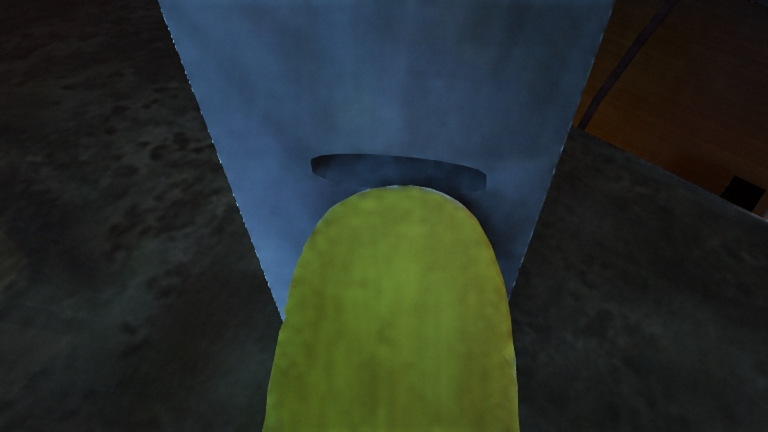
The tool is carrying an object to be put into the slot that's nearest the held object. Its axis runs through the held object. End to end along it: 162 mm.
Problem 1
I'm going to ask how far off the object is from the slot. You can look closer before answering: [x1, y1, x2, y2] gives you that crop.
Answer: [230, 12, 650, 432]
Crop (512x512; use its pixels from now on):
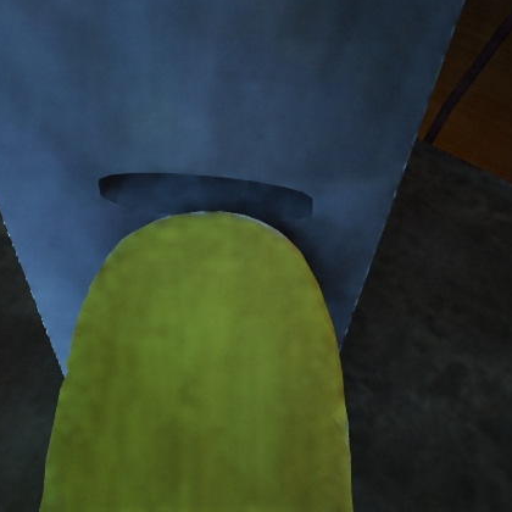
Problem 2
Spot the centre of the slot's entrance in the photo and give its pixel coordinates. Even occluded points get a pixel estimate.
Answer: x=203, y=197
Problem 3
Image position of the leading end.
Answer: x=206, y=216
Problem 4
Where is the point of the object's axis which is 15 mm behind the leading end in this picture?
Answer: x=205, y=343
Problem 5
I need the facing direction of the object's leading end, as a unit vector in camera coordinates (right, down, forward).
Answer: [0.03, -0.76, 0.65]
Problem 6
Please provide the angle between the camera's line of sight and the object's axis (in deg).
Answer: 46
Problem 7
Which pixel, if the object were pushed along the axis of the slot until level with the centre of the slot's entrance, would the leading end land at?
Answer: x=209, y=197
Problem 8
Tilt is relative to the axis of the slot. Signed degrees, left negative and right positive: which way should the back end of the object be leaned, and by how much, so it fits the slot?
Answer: -8°
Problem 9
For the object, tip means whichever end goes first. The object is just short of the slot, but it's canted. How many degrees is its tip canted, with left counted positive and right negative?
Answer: +8°
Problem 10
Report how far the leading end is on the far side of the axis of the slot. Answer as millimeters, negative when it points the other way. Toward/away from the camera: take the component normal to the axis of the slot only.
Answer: 0
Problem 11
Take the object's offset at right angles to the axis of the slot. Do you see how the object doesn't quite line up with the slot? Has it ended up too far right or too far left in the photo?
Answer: It's ended up too far right.
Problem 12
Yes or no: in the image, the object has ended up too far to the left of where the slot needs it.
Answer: No
